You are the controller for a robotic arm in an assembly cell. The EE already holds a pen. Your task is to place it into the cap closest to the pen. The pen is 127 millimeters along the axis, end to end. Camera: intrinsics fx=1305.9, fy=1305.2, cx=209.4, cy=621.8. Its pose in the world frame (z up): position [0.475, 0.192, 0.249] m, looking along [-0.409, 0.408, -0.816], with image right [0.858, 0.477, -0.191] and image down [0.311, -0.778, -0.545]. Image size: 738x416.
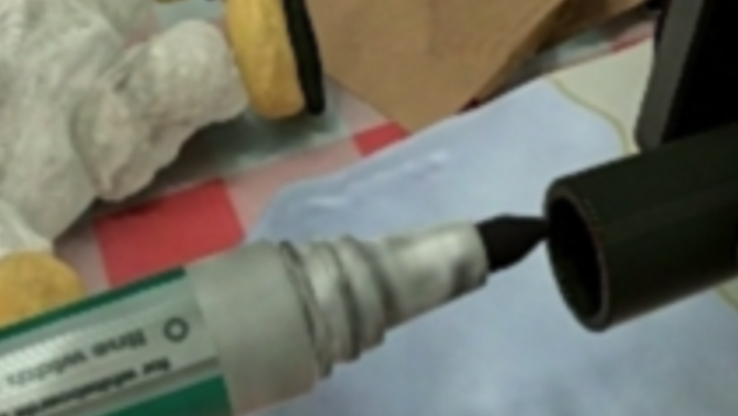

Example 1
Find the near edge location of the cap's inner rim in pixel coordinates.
(596, 251)
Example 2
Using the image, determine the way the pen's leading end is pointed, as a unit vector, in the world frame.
[0.70, 0.71, -0.01]
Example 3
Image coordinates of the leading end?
(546, 226)
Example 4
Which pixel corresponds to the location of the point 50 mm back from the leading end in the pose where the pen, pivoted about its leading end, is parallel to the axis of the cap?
(69, 398)
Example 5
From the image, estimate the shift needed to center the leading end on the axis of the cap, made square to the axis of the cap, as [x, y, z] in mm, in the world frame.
[-1.3, 1.3, -7.3]
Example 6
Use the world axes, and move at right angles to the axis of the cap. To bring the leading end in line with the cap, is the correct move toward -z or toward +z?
-z
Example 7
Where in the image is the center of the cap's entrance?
(574, 258)
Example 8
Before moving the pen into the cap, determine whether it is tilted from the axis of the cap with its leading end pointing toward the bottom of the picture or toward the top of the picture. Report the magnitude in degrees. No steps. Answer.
Down, 1 degree
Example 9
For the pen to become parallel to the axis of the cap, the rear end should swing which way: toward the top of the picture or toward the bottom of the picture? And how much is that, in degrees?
Down, 1 degree
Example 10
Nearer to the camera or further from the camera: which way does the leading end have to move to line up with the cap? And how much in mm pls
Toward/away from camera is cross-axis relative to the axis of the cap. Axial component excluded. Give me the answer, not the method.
Further, 6.4 mm
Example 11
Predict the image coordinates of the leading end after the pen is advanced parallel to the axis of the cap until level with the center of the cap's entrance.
(585, 212)
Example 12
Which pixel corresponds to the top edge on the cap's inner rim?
(557, 197)
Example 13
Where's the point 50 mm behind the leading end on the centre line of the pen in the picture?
(67, 393)
